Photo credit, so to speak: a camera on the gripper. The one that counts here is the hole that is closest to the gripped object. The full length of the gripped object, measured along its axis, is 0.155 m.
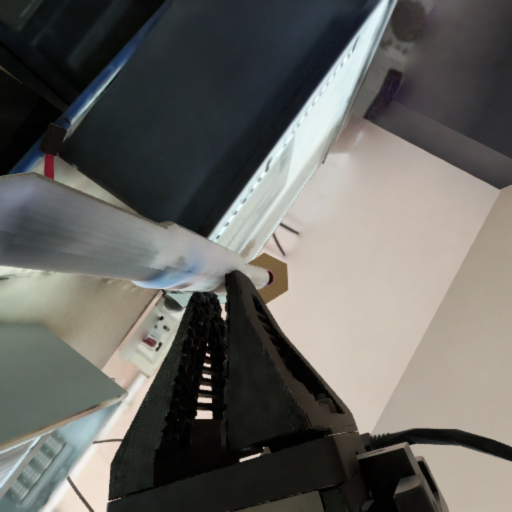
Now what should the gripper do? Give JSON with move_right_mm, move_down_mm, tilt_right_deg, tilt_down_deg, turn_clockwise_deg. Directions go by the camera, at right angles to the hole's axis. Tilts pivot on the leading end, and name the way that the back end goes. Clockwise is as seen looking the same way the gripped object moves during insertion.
{"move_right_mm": -7.2, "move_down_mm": -1.2, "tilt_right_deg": 14, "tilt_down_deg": 5, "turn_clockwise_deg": 0}
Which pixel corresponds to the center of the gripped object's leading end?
x=258, y=278
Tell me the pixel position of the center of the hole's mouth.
x=265, y=278
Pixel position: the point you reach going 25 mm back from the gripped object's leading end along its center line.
x=244, y=274
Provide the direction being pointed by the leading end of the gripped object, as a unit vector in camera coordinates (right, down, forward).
[0.36, 0.17, 0.92]
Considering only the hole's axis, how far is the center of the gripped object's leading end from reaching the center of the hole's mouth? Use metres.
Hard to tell from nearly end-on: roughly 0.118 to 0.152 m. A look from the side would help.
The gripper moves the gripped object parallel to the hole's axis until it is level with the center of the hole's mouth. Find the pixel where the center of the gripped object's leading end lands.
x=271, y=279
